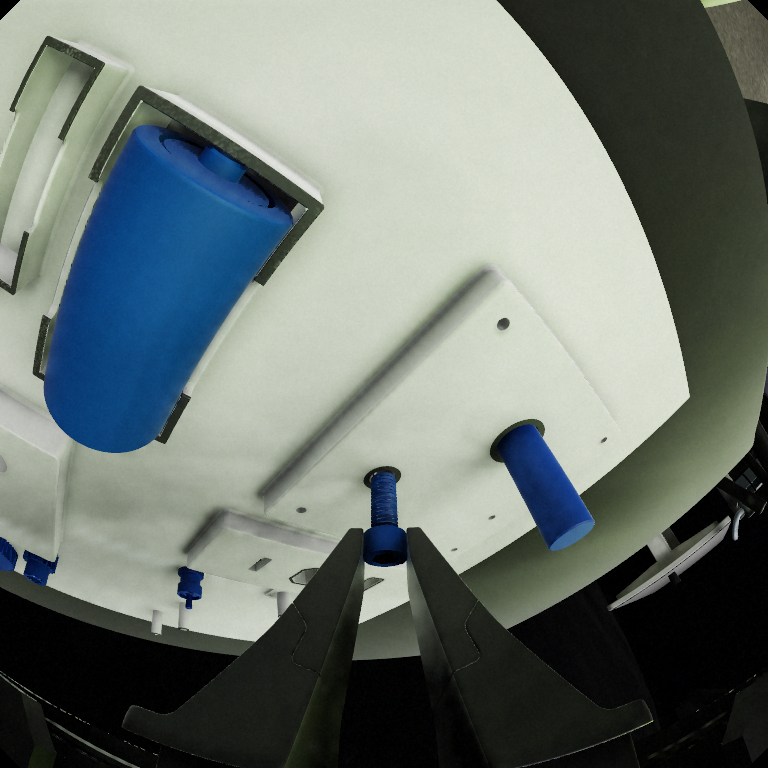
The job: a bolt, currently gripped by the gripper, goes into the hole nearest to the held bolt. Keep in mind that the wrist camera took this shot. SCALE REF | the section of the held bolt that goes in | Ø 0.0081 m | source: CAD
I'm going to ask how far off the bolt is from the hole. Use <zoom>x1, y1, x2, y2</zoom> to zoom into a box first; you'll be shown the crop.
<zoom>310, 400, 460, 550</zoom>
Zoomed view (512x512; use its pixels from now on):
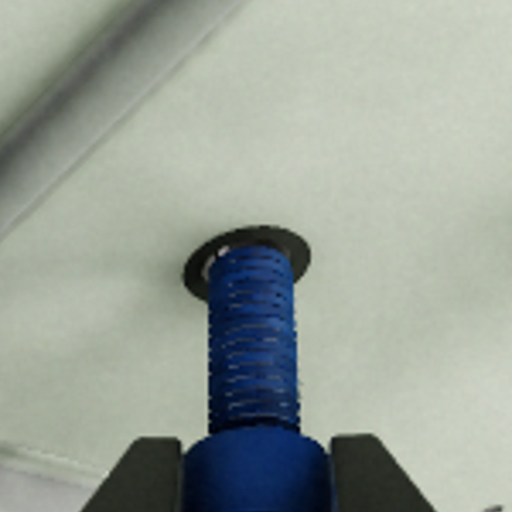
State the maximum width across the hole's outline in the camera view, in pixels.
91 px
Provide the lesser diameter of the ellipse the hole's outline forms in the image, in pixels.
53 px
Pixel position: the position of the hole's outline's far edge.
(253, 292)
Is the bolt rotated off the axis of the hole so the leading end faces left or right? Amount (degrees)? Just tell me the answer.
Right, 10 degrees
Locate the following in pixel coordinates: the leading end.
(250, 271)
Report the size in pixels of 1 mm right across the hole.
10.3
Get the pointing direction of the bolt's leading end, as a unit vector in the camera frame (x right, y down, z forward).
[-0.02, -0.63, 0.78]
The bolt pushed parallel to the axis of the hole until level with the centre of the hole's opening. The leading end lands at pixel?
(247, 256)
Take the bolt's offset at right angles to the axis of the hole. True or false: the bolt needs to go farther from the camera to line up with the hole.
True
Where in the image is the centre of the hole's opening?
(247, 267)
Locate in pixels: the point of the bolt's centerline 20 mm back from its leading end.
(255, 456)
